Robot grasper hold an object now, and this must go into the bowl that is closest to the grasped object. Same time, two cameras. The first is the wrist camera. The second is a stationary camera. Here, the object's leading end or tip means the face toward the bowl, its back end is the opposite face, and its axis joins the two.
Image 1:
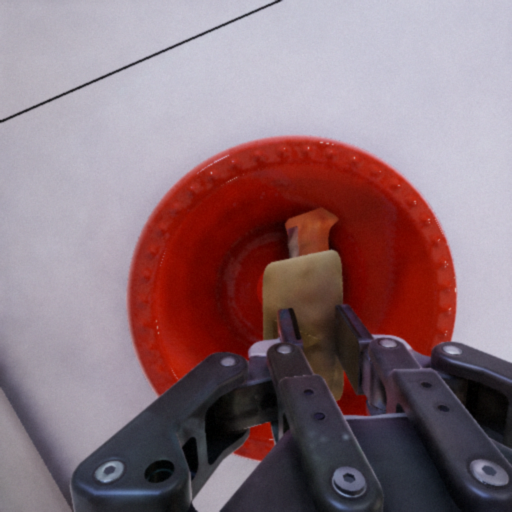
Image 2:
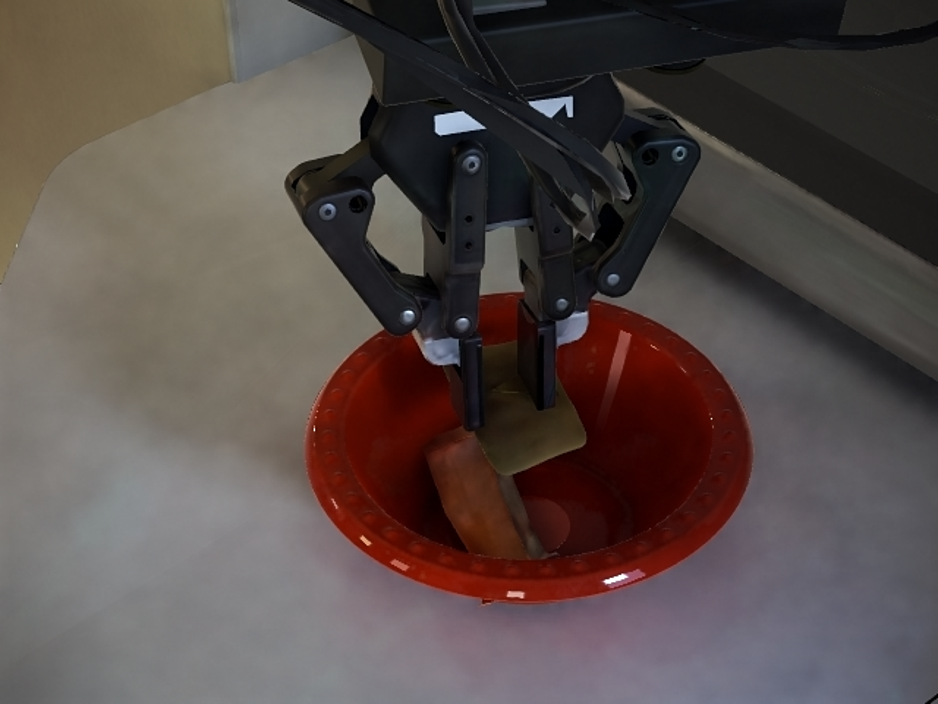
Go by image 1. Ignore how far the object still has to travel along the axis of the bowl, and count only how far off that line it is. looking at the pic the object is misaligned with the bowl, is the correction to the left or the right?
to the left
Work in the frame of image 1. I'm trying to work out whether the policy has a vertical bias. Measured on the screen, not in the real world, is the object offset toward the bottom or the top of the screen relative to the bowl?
Bottom
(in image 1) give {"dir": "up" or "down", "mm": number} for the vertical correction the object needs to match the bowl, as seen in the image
{"dir": "up", "mm": 10.2}
